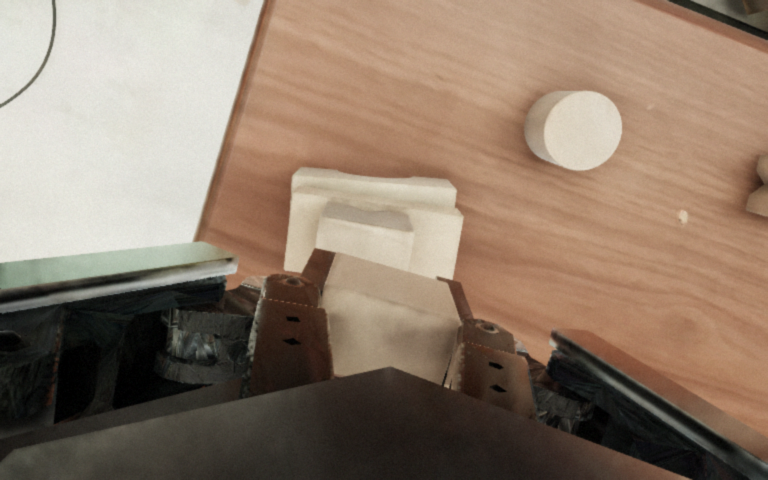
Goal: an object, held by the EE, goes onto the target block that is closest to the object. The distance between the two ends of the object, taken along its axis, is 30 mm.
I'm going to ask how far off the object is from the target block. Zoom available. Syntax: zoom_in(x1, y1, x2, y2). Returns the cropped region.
zoom_in(210, 150, 500, 440)
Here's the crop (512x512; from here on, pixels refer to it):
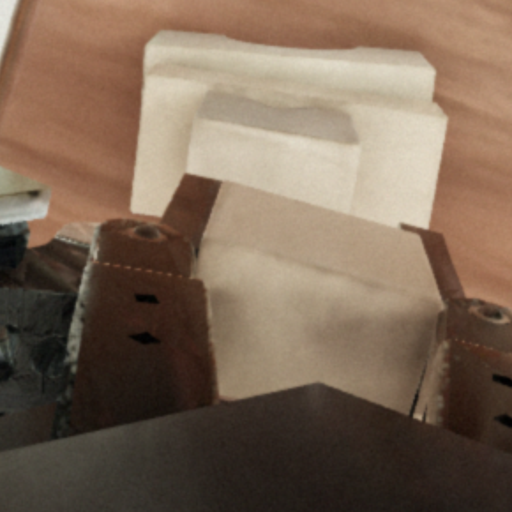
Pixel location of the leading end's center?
(295, 299)
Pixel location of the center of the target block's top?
(264, 212)
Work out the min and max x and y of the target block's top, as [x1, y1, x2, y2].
[167, 115, 364, 305]
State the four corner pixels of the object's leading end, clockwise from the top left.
(223, 177), (422, 233), (363, 415), (171, 362)
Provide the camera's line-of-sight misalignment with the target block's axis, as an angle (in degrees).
16°
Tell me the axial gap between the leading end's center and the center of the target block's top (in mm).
35 mm
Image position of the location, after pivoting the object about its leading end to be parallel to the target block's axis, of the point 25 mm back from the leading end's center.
(296, 370)
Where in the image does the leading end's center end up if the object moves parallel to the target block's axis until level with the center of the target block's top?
(293, 230)
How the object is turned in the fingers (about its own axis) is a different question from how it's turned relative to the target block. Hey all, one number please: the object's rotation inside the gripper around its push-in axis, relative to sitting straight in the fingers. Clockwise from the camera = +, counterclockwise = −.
3°
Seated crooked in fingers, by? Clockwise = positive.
+3°
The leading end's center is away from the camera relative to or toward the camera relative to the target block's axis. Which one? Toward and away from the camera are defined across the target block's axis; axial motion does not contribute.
away
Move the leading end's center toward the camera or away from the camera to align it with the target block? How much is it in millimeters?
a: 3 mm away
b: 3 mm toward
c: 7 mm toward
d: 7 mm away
b
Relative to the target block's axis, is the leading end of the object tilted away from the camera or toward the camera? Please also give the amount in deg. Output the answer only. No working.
away, 1°
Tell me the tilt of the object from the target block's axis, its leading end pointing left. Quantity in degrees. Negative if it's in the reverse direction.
-1
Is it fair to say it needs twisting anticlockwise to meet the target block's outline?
Yes
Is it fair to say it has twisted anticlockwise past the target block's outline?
No
